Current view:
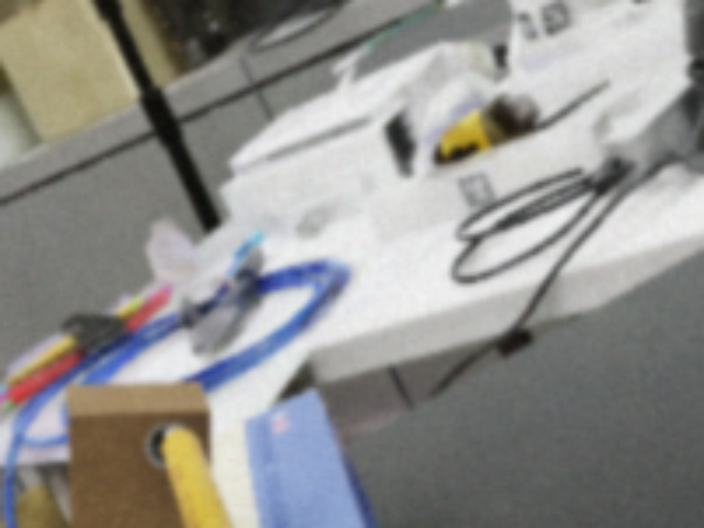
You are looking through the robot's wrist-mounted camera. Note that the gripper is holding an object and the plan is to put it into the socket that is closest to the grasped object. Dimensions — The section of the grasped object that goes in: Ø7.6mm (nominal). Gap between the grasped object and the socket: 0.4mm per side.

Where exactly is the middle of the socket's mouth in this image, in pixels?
(169, 446)

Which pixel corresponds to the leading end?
(176, 434)

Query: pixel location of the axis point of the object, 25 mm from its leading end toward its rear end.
(186, 463)

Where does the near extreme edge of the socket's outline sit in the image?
(164, 427)

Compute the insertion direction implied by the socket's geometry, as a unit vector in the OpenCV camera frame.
[-0.07, -0.30, 0.95]

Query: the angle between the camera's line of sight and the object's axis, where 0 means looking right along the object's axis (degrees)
14 degrees

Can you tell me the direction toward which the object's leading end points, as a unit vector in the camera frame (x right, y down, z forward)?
[-0.08, -0.27, 0.96]

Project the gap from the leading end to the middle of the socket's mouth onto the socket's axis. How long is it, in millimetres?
Unclear at this size: roughly 0 to 13 mm. A closer look would settle it.

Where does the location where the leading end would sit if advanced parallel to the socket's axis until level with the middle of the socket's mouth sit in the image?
(175, 430)

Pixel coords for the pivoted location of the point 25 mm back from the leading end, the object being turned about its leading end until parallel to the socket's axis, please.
(185, 467)

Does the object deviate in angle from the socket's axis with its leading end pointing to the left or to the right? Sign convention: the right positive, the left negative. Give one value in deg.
-1

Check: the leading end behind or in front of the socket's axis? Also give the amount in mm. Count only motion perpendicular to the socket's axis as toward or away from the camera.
in front, 3 mm

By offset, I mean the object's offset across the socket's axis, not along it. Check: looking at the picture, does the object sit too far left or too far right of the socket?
Too far right

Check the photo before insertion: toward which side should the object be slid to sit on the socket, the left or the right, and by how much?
The left, 2 mm

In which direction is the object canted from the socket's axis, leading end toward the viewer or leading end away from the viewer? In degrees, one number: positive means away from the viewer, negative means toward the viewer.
1

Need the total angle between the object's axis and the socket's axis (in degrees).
2 degrees
